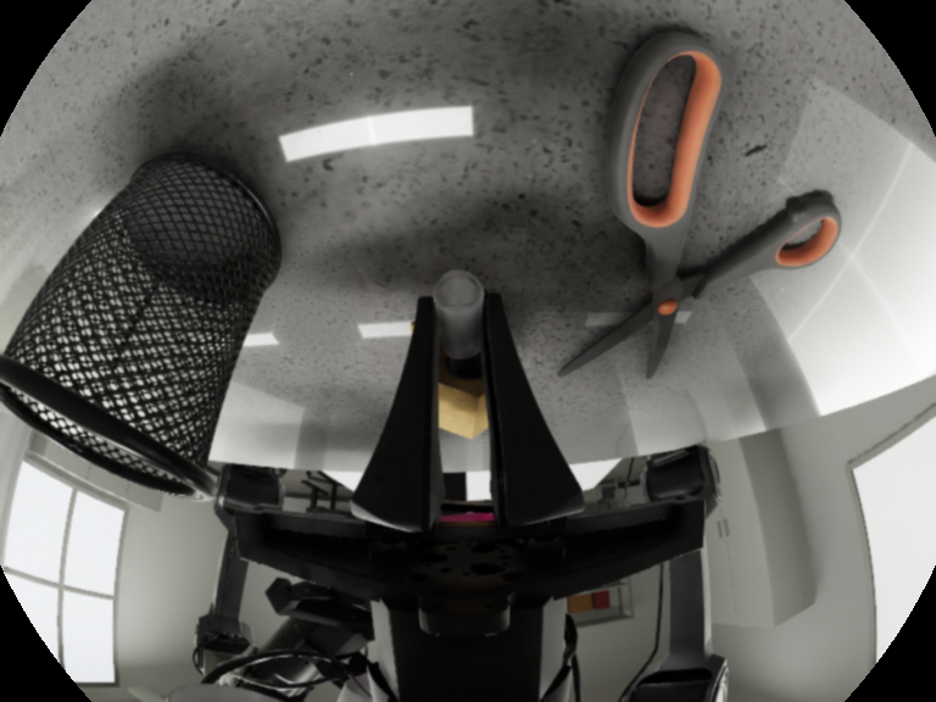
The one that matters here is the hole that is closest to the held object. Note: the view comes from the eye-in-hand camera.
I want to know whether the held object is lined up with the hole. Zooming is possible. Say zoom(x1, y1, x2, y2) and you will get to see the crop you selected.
zoom(350, 230, 510, 390)
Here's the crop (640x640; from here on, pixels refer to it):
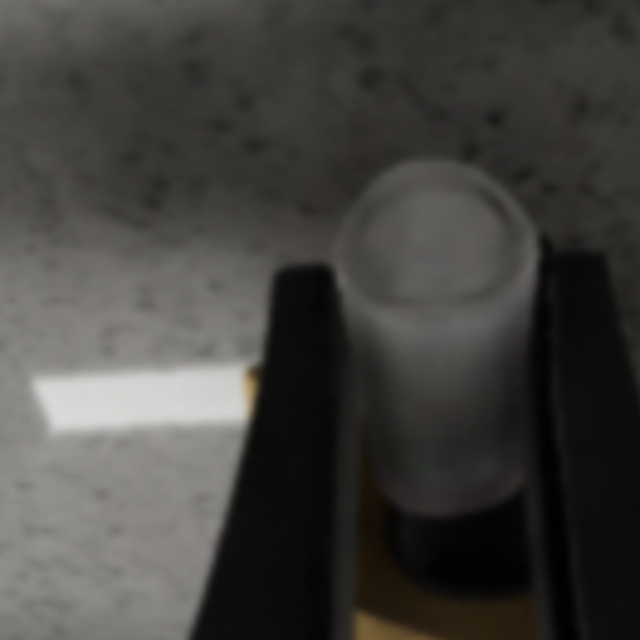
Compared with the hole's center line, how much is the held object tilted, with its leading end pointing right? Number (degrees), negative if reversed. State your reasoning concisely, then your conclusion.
Leading end at (450, 450)
30 mm back along its center line: (435, 262)
If it were straight, that would be at (467, 227)
The difference has a component of 27.0 px left
At about 12.61 px/mm, that's 27.0 / 12.61 = 2.1 mm
Its rear end leans asin(2.1 / 30) = 4° that way, so its leading end points right
Answer: 4
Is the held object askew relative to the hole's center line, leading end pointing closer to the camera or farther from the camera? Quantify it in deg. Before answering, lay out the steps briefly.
Leading end at (450, 450)
30 mm back along its center line: (435, 262)
If it were straight, that would be at (467, 227)
The difference has a component of 34.9 px closer to the camera
At about 8.89 px/mm, that's 34.9 / 8.89 = 3.9 mm
Its rear end leans asin(3.9 / 30) = 7° that way, so its leading end points farther from the camera
Answer: Farther, 7°
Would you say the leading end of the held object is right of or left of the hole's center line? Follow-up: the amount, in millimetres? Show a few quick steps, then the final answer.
Leading end at (450, 450), hole at (487, 518)
Gap along the axis ≈ 7.9 mm
Pushed straight in, it lands at (446, 497)
Its miss has a component of 42.6 px left
Scale that way ≈ 9.95 px/mm
Offset = 42.6 / 9.95 = 4.3 mm
Answer: Left, 4.3 mm
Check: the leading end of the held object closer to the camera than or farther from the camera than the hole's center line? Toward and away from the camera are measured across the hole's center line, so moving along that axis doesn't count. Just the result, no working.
Farther
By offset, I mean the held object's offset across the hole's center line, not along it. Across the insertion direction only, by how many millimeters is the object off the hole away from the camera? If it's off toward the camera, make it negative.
+2.1 mm
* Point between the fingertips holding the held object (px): (436, 280)
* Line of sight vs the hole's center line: 34°
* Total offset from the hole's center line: 4.8 mm
